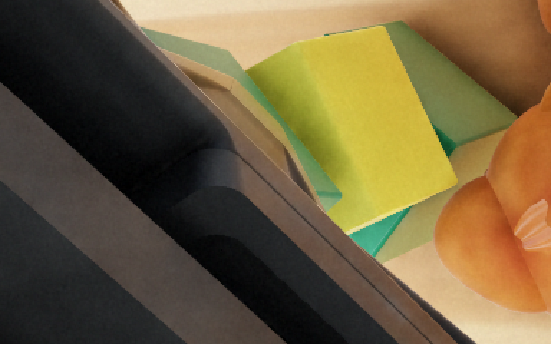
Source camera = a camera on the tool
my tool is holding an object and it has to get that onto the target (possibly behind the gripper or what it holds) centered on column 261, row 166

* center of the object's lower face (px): (218, 184)
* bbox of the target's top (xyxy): [152, 39, 380, 288]
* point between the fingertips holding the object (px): (155, 170)
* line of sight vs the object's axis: 27°
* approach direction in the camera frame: [0.56, -0.12, 0.82]
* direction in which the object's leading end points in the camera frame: [0.48, 0.10, 0.87]
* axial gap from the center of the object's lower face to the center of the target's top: 4.9 mm
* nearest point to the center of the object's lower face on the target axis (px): (244, 172)
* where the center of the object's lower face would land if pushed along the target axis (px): (235, 178)

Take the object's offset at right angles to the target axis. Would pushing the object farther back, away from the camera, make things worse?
Yes

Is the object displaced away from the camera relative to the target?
Yes

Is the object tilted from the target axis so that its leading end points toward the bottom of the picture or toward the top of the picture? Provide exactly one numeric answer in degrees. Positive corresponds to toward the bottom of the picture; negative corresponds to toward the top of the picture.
10

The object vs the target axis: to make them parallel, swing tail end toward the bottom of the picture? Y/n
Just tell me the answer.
yes

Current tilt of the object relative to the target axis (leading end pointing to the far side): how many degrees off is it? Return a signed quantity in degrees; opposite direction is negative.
9

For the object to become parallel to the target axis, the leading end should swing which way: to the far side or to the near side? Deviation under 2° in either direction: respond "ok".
near side

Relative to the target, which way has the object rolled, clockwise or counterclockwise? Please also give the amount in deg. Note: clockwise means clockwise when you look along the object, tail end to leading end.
counterclockwise, 18°
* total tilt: 13°
